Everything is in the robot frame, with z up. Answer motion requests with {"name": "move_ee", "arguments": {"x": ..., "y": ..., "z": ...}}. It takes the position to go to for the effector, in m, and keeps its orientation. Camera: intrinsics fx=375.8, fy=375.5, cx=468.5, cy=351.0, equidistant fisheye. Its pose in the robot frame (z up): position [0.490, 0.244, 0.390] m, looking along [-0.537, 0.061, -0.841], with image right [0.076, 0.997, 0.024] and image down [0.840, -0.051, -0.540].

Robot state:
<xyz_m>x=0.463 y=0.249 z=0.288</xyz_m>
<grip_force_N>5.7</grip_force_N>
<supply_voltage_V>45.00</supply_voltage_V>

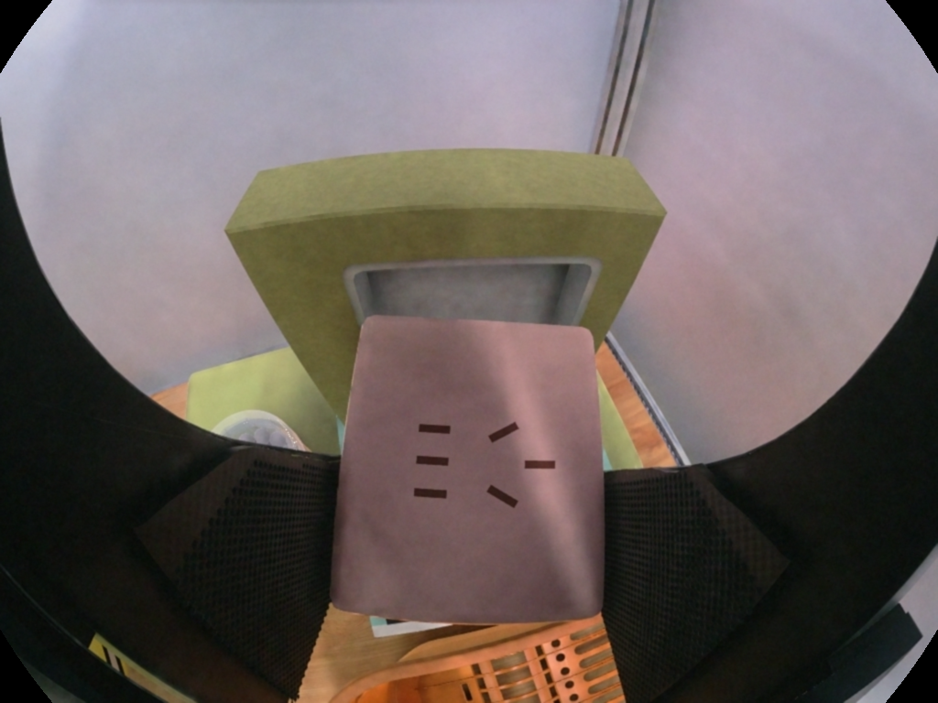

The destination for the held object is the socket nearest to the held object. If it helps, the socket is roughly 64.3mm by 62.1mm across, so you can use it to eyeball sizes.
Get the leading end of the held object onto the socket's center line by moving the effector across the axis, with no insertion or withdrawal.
{"name": "move_ee", "arguments": {"x": 0.463, "y": 0.249, "z": 0.292}}
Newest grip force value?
5.7 N
